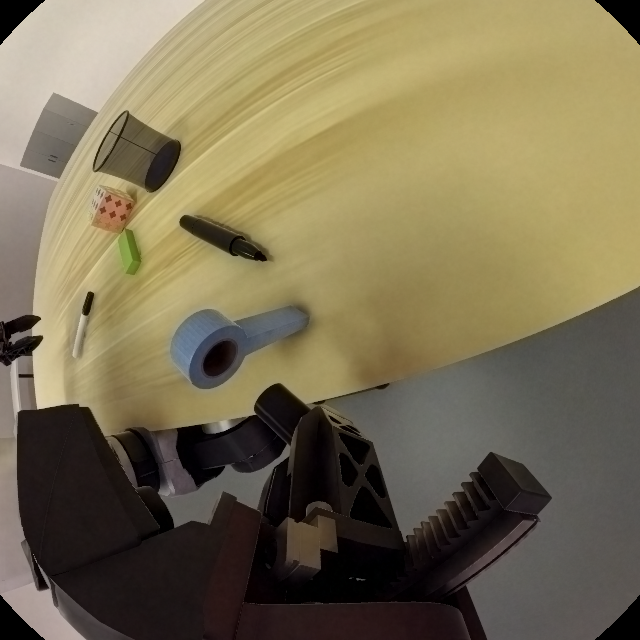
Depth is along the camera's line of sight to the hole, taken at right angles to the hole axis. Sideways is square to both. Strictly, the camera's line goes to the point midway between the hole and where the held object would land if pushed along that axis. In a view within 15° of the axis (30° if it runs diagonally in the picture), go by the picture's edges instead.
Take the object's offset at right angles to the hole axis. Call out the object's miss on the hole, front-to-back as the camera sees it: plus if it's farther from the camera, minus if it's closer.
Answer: +2 mm
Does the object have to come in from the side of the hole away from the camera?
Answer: Yes
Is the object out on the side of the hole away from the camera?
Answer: Yes
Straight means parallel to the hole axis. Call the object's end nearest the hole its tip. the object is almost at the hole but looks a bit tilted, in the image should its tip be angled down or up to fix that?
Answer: its tip should be angled down.
